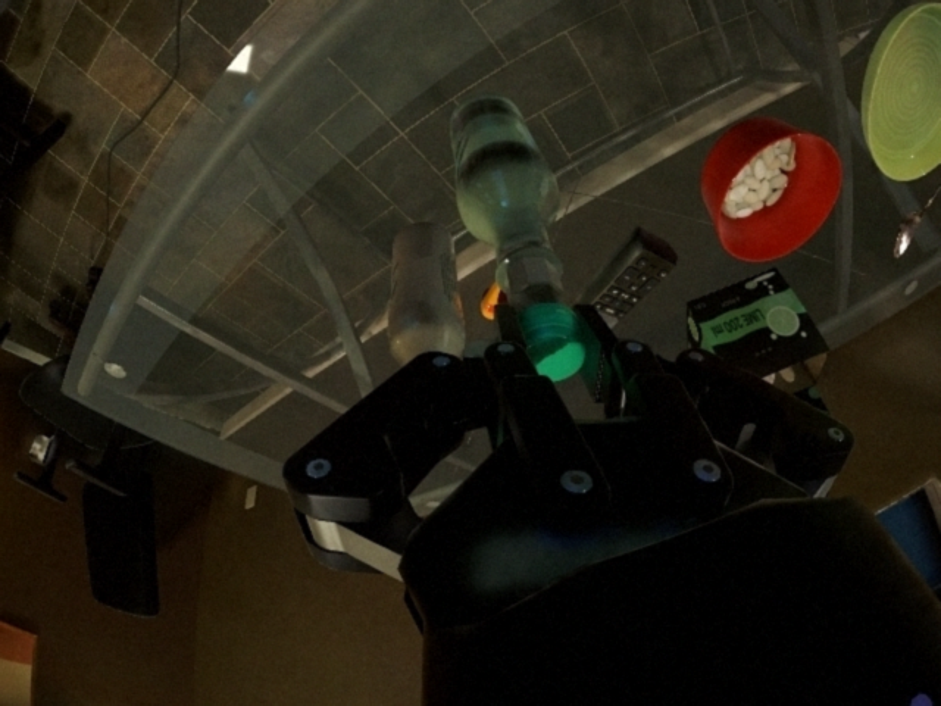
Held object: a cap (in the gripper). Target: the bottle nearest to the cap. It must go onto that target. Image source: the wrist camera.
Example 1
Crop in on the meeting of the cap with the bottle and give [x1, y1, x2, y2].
[480, 240, 640, 400]
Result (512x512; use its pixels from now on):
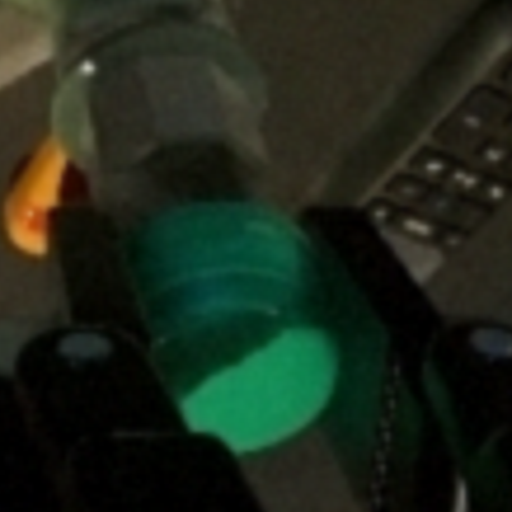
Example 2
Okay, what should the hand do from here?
Tilt the cap's rear end 3° right and 5° farther from the camera, pivoting on its leading end. Shift the cap 10 mm closer to the camera. Then push it straight on.
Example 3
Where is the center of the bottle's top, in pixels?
(183, 195)
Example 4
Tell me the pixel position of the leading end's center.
(208, 281)
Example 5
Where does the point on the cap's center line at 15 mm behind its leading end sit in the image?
(226, 378)
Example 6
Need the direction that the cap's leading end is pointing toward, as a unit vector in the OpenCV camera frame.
[-0.02, -0.75, 0.66]
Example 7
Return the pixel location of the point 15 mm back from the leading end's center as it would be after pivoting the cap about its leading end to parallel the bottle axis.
(234, 383)
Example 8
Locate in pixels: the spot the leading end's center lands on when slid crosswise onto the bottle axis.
(191, 227)
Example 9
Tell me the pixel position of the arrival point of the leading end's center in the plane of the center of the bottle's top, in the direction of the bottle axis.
(200, 250)
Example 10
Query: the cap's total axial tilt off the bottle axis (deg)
5°
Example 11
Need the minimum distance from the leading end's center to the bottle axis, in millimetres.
10 mm
